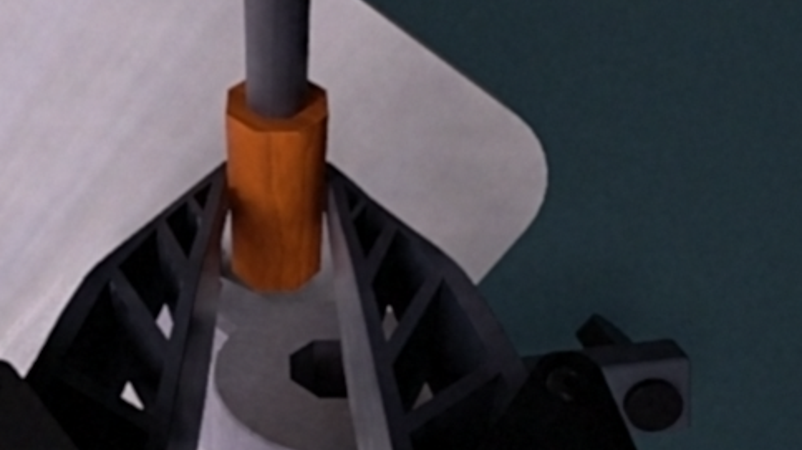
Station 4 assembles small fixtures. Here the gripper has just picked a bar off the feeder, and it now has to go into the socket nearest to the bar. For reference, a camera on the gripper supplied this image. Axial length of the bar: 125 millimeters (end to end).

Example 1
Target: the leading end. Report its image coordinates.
[276, 257]
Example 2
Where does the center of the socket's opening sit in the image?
[335, 367]
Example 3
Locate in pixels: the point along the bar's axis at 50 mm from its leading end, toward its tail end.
[277, 44]
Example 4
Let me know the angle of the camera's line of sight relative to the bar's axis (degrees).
41 deg
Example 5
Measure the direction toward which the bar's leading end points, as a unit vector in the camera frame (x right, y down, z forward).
[-0.01, 0.82, 0.58]
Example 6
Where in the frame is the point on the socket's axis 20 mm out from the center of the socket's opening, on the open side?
[338, 282]
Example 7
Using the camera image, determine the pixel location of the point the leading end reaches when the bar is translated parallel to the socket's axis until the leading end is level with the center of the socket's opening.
[274, 377]
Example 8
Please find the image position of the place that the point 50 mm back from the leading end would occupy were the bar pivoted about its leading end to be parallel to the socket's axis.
[281, 6]
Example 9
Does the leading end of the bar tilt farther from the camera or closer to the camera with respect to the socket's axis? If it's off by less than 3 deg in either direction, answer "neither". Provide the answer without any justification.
farther
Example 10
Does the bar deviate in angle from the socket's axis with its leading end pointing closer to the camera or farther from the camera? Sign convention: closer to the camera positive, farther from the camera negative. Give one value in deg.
-20
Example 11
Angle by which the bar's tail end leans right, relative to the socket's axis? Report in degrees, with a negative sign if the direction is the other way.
0
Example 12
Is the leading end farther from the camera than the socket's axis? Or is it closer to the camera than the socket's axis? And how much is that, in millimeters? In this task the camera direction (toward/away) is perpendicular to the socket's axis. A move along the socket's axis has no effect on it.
closer, 4.1 mm
